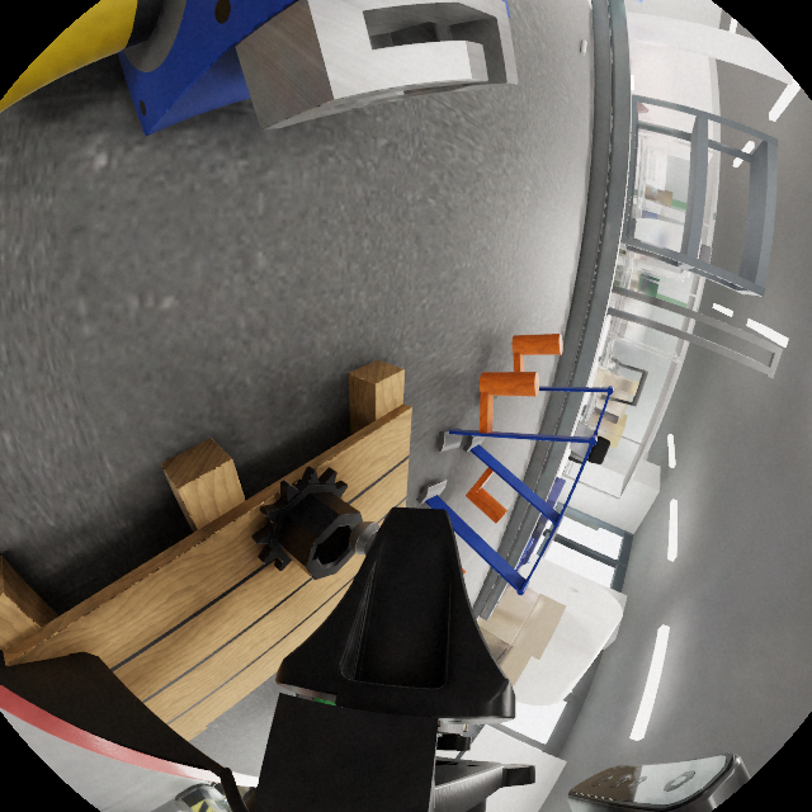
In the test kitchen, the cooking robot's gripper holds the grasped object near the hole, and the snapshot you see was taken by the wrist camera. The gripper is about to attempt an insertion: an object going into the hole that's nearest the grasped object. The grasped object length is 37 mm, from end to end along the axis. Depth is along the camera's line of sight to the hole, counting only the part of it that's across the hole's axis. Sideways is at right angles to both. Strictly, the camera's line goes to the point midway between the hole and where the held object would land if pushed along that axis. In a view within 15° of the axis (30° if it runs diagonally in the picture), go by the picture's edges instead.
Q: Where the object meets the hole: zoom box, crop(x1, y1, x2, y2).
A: crop(270, 430, 430, 590)
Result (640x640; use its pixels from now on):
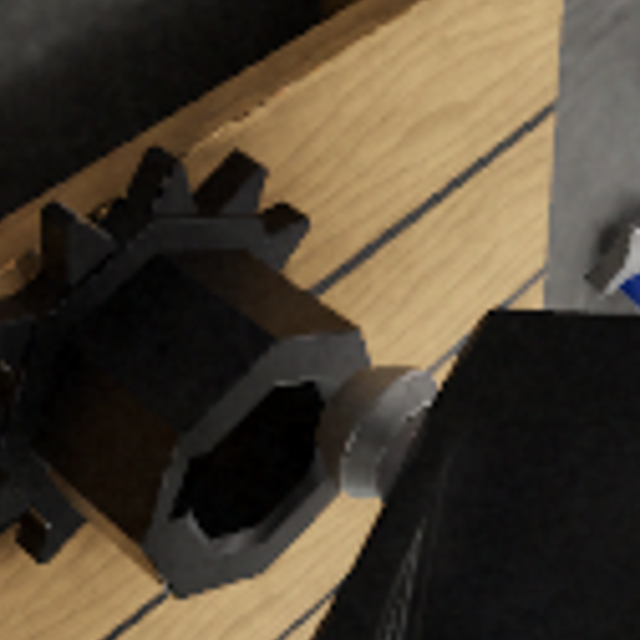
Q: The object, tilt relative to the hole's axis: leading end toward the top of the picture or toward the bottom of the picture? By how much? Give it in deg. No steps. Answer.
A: 1 degree down
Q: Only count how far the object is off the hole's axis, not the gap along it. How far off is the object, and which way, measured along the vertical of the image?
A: 11.6 mm toward the top
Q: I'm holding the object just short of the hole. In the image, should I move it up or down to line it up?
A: down
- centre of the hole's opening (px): (259, 470)
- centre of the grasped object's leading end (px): (349, 409)
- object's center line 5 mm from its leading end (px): (384, 432)
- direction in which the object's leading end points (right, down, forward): [-0.81, -0.32, 0.50]
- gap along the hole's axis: 6.3 mm
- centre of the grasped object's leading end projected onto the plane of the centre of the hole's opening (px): (308, 380)
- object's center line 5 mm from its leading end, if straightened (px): (383, 433)
